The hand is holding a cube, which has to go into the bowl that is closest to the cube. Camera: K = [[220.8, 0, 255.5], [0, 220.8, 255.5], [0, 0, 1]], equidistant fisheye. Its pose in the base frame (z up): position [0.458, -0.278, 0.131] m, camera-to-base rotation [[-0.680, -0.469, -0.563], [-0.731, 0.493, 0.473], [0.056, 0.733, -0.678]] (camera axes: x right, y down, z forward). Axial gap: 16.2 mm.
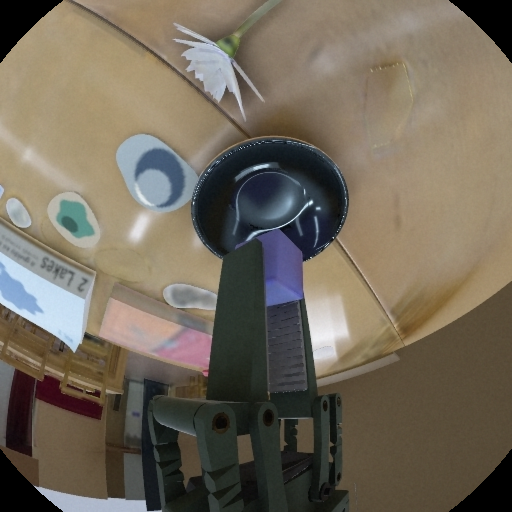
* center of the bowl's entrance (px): [272, 218]
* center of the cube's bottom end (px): [270, 248]
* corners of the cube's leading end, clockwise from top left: [235, 244], [278, 226], [304, 252], [263, 265]
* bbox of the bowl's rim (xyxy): [195, 144, 344, 268]
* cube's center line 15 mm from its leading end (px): [268, 271]
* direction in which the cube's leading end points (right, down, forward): [0.08, -0.85, 0.53]
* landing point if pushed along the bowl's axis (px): [267, 230]
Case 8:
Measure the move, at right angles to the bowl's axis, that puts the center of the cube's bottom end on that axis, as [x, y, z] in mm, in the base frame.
[4.9, -8.4, 0.0]
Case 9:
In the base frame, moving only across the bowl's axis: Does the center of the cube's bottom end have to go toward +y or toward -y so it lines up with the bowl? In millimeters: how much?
-y, 8.4 mm
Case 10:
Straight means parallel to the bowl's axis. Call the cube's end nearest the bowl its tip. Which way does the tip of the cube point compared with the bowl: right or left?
Right
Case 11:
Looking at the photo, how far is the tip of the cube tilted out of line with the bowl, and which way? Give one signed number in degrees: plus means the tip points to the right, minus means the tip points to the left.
10°
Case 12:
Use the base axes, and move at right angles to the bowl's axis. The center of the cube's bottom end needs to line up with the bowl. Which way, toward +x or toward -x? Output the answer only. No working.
+x
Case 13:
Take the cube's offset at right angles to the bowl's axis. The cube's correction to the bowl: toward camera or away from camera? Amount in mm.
Toward camera, 8.7 mm.
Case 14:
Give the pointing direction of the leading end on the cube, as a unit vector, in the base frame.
[0.04, -0.23, -0.97]
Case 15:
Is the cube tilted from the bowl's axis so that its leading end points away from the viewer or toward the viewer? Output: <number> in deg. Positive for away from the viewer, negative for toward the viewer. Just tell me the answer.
-10
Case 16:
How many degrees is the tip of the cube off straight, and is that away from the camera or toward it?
10°, toward the camera
